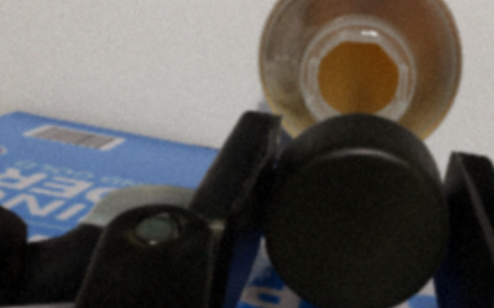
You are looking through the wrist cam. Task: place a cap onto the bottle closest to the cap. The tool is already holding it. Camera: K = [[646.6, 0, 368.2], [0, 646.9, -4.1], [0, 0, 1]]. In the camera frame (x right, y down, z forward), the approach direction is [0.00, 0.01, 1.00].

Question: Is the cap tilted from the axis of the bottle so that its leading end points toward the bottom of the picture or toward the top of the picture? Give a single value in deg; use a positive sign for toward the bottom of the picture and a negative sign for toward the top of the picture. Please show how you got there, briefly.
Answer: Leading end at [356, 194]
10 mm back along its center line: [356, 224]
If it were straight, that would be at [355, 213]
The difference has a component of 11.3 px toward the bottom of the picture
At about 6.33 px/mm, that's 11.3 / 6.33 = 1.8 mm
Its back end leans asin(1.8 / 10) = 10° that way, so its leading end points toward the top of the picture
Final answer: -10
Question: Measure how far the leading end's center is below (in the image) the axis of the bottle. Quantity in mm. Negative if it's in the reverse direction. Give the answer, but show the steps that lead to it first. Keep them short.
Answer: Leading end at [356, 194], bottle at [357, 86]
Gap along the axis ≈ 35.9 mm
Pushed straight on, it lands at [360, 148]
Its miss has a component of 62.2 px toward the bottom of the picture
Scale that way ≈ 4.37 px/mm
Offset = 62.2 / 4.37 = 14.2 mm
Final answer: 14.2
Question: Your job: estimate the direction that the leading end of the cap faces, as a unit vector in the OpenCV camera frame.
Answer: [-0.01, -0.17, 0.99]
